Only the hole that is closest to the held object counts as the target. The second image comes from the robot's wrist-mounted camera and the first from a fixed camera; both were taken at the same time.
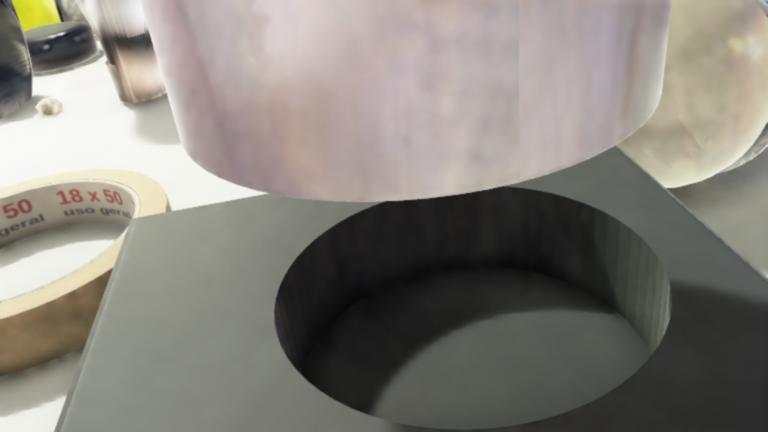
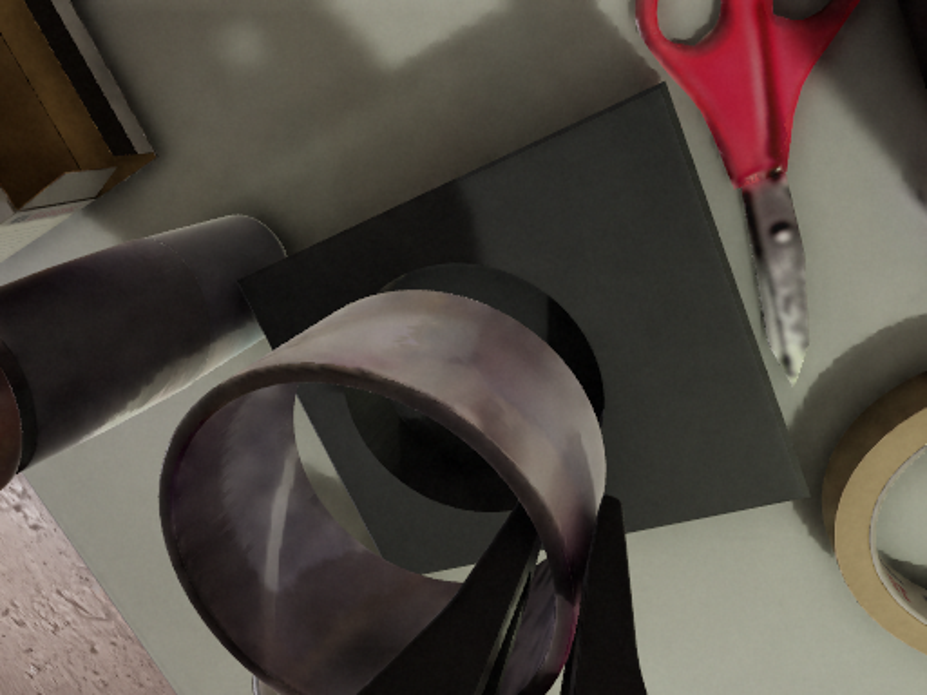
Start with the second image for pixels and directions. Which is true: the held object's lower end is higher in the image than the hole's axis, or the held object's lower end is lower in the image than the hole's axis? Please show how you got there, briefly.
Leading end at (433, 452), hole at (466, 395)
Gap along the axis ≈ 44.5 mm
Pushed straight in, it lands at (481, 379)
Its miss has a component of 17.8 px up in the image
Scale that way ≈ 3.07 px/mm
Offset = 17.8 / 3.07 = 5.8 mm
Answer: Higher

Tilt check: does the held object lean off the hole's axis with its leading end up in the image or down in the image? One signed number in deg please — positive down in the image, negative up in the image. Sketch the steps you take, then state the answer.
Leading end at (433, 452)
30 mm back along its center line: (381, 529)
If it were straight, that would be at (382, 527)
The difference has a component of 1.5 px down in the image
At about 4.33 px/mm, that's 1.5 / 4.33 = 0.3 mm
Its rear end leans asin(0.3 / 30) = 1° that way, so its leading end points up in the image
Answer: -1

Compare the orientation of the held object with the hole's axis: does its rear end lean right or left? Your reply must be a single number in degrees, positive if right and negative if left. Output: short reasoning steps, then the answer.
Leading end at (433, 452)
30 mm back along its center line: (381, 529)
If it were straight, that would be at (382, 527)
The difference has a component of 1.5 px left
At about 4.87 px/mm, that's 1.5 / 4.87 = 0.3 mm
Its rear end leans asin(0.3 / 30) = 1° that way, so its leading end points right
Answer: -1
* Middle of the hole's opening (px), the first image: (464, 278)
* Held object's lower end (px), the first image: (413, 89)
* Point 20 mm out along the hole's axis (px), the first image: (457, 196)
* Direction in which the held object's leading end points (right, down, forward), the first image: [0.11, 0.86, 0.50]
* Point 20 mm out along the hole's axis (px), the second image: (445, 425)
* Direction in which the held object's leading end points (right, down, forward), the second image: [0.29, -0.35, 0.89]
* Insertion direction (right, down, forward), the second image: [0.28, -0.34, 0.90]
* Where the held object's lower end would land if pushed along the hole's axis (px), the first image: (436, 293)

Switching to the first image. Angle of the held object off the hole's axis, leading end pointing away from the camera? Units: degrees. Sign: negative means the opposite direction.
0

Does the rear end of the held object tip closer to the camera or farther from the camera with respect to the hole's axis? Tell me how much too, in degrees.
0°

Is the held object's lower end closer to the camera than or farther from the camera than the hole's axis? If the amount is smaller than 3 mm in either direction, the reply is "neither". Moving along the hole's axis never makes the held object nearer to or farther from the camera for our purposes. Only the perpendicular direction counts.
Closer

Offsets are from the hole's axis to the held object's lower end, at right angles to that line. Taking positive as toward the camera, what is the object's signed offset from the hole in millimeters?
+4.4 mm
